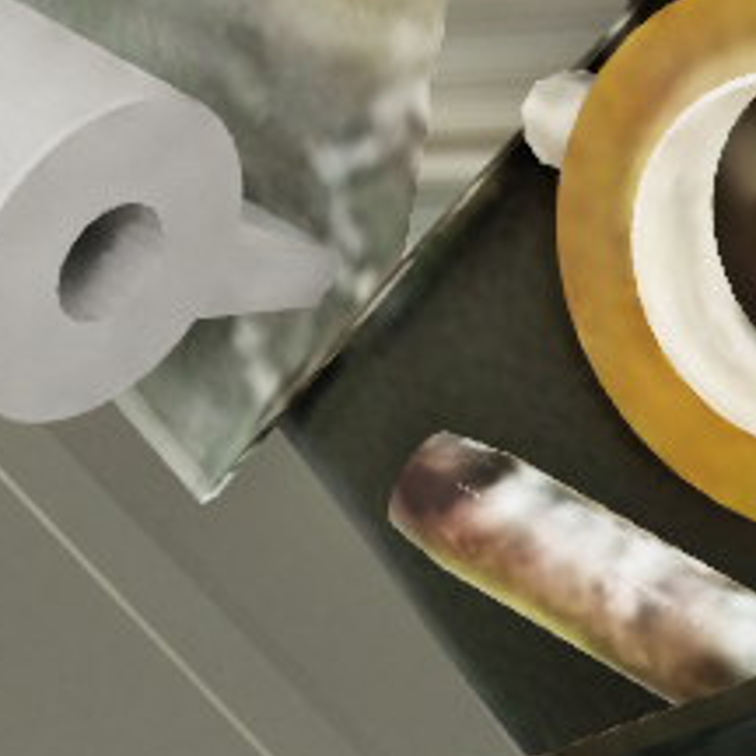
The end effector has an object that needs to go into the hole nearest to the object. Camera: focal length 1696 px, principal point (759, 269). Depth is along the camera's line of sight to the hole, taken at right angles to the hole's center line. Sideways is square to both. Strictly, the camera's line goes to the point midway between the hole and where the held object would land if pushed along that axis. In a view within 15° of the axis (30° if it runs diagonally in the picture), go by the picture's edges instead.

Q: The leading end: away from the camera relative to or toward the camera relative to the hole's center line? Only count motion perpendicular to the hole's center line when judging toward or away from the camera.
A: away

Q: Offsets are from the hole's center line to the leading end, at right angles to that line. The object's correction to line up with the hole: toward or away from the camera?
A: Toward
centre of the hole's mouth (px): (111, 262)
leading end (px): (423, 479)
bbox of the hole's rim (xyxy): [57, 202, 163, 323]
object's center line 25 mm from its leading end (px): (670, 622)
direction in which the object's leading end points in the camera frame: [-0.85, -0.42, 0.31]
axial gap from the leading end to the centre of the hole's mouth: 35 mm
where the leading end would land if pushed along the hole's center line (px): (122, 295)
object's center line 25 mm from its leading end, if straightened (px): (667, 628)
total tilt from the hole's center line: 1 deg
